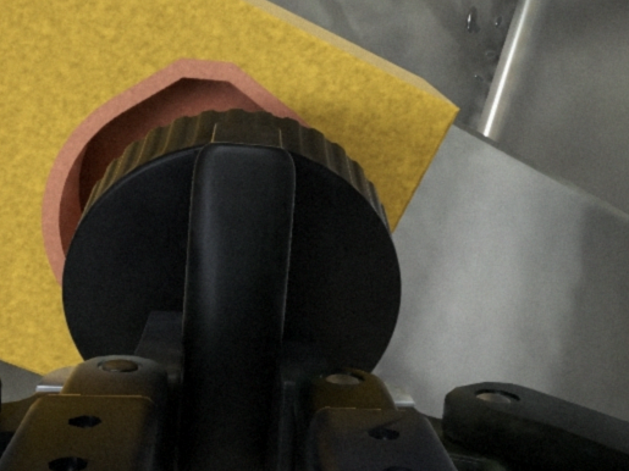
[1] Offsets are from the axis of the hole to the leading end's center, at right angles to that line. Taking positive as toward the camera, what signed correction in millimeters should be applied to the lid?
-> -5 mm
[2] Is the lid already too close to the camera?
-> Yes
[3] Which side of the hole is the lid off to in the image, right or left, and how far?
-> Right, 10 mm
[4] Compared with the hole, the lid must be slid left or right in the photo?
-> Left
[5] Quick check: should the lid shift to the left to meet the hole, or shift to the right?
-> It should shift to the left.
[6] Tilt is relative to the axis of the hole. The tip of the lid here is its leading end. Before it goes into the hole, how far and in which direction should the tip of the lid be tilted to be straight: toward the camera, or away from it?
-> 6.1° away from the camera
